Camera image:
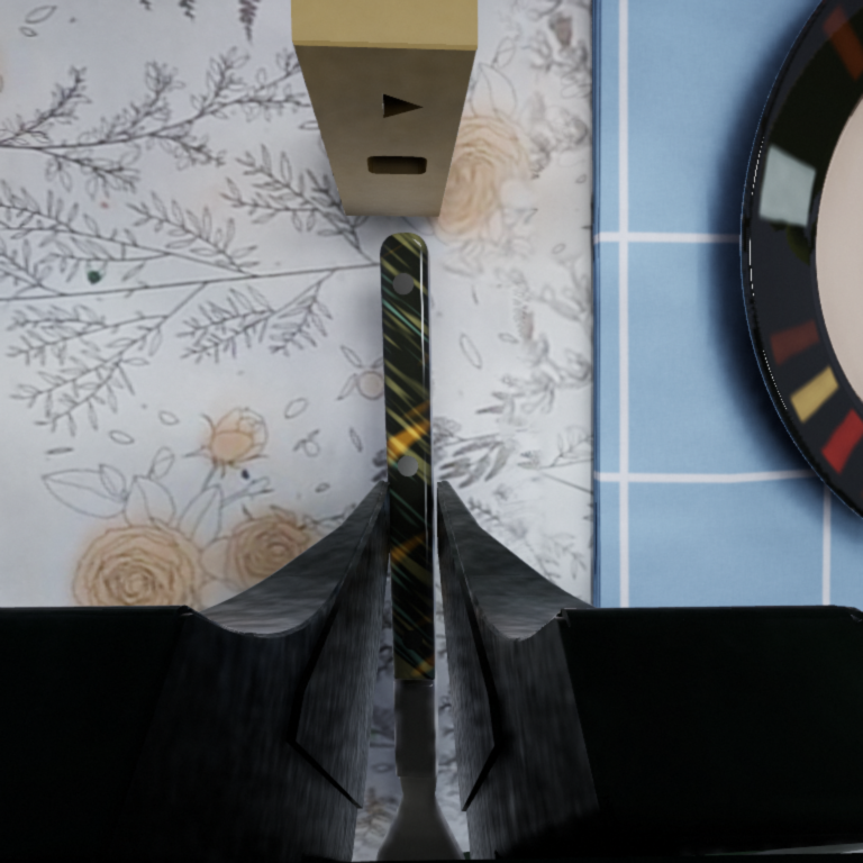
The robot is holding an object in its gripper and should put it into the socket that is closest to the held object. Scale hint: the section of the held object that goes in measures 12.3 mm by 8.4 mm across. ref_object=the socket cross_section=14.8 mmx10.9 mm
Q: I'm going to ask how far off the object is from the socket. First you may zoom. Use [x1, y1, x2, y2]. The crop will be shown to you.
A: [260, 140, 580, 460]
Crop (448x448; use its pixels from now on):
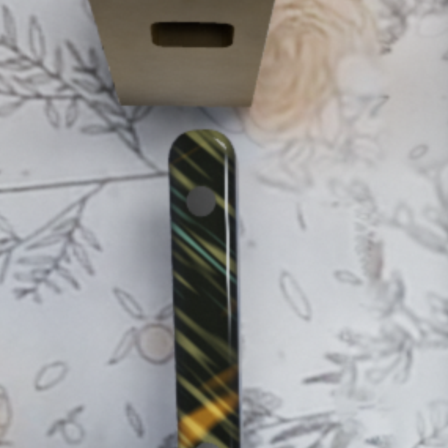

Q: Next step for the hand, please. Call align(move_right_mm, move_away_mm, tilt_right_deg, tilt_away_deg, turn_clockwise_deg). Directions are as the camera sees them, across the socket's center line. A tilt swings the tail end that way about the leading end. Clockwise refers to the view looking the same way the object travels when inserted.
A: align(-1.7, -1.6, -1, 0, 10)

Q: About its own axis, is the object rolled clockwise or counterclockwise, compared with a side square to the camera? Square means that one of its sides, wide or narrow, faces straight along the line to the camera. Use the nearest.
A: Counterclockwise
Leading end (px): (203, 133)
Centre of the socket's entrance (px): (192, 35)
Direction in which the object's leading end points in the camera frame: [-0.02, -1.00, -0.07]
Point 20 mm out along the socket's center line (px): (193, 149)
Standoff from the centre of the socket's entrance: 16.8 mm
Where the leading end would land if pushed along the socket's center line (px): (202, 38)
